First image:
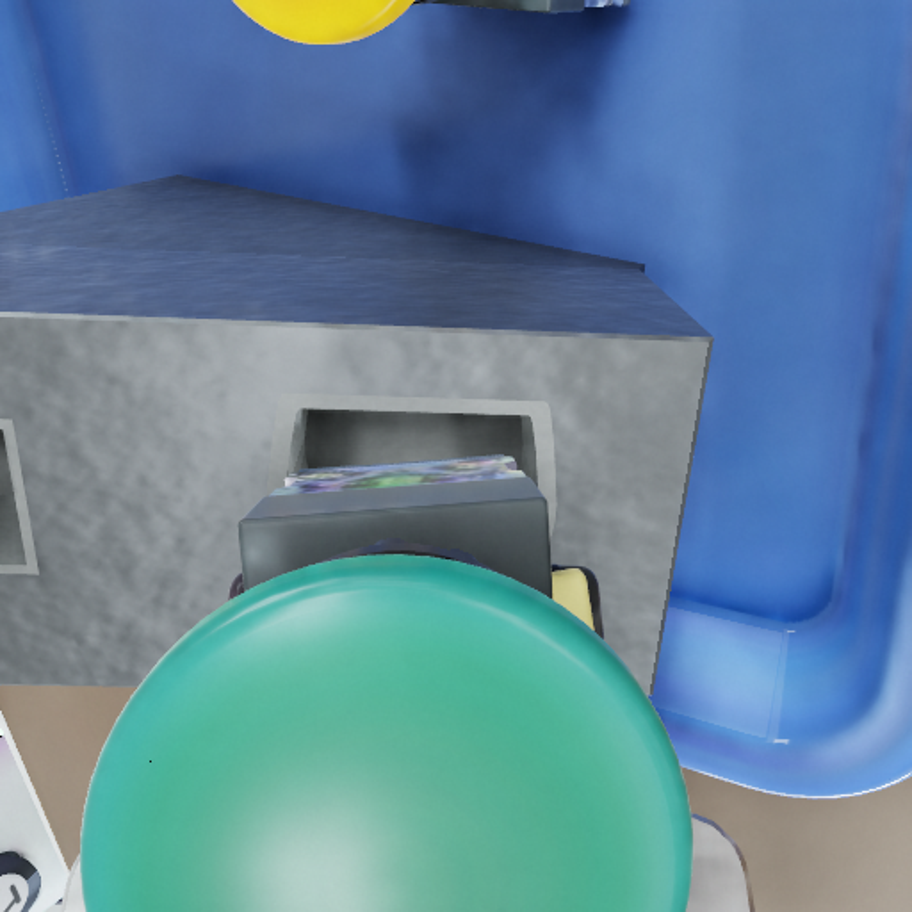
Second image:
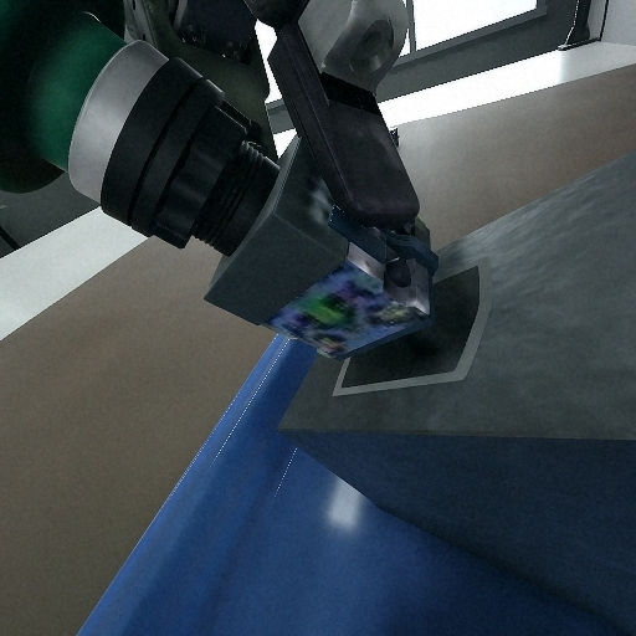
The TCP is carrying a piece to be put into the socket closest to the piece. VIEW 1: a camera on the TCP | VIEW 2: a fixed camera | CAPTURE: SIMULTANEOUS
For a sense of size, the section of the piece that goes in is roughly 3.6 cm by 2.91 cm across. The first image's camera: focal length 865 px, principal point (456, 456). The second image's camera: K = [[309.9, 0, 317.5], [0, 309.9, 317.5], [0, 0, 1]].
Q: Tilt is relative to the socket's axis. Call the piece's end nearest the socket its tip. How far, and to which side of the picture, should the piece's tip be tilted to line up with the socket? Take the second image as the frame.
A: 11° to the left

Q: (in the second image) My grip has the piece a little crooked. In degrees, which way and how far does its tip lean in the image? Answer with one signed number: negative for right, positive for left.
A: -11°

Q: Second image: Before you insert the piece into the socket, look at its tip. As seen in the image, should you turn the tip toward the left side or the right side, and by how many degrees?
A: The left side, 11 degrees

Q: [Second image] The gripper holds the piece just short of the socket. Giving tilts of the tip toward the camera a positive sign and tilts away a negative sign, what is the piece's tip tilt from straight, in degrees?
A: -12°

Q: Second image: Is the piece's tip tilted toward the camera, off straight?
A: No.

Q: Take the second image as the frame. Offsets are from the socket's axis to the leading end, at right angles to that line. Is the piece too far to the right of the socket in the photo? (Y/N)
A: Y

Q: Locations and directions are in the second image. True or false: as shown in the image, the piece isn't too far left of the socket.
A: True

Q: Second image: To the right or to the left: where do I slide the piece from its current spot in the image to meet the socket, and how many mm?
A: To the left, 1.5 mm

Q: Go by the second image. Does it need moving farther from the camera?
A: No.

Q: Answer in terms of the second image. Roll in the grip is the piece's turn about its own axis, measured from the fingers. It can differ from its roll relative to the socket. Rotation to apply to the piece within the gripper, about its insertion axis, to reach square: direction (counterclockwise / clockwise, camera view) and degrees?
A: clockwise, 4°

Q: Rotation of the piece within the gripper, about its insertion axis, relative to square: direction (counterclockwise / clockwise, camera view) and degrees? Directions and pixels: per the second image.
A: counterclockwise, 4°

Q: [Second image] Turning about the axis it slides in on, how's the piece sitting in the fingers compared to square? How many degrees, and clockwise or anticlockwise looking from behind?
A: 4 degrees anticlockwise

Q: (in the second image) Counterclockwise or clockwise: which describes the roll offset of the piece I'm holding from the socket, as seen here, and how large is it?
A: Counterclockwise, 6°.

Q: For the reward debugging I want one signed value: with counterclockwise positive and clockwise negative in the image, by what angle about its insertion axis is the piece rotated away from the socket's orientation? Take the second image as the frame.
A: 6°
